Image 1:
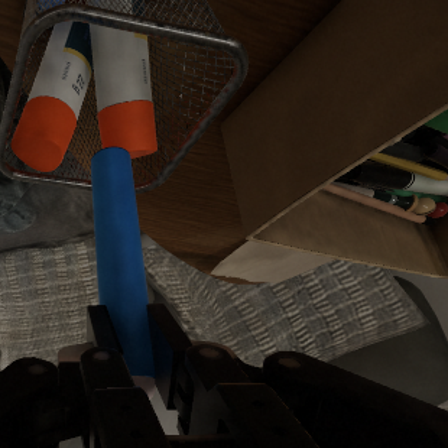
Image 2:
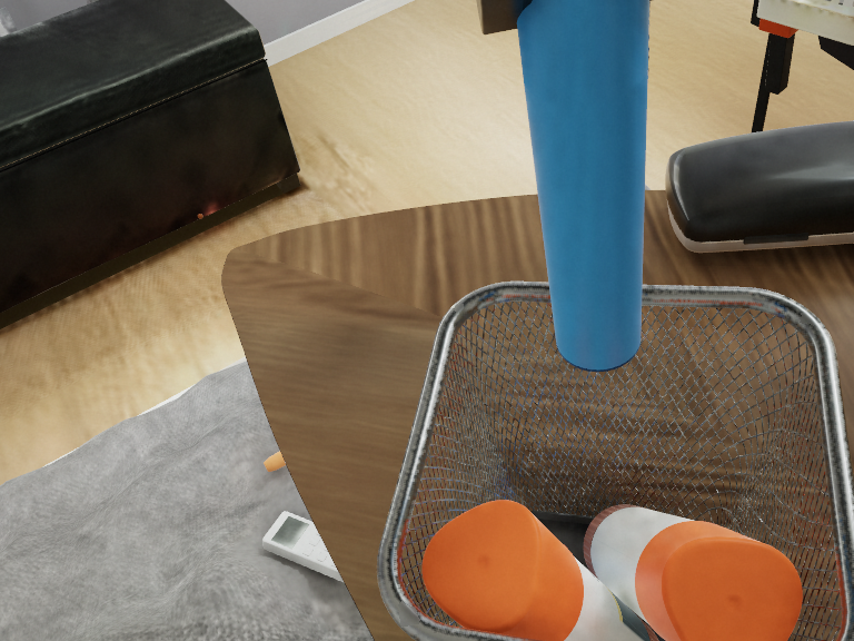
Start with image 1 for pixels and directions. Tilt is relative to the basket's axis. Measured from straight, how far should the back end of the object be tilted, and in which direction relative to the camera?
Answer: 2°, away from the camera
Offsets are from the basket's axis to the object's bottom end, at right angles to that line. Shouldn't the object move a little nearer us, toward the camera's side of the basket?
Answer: No
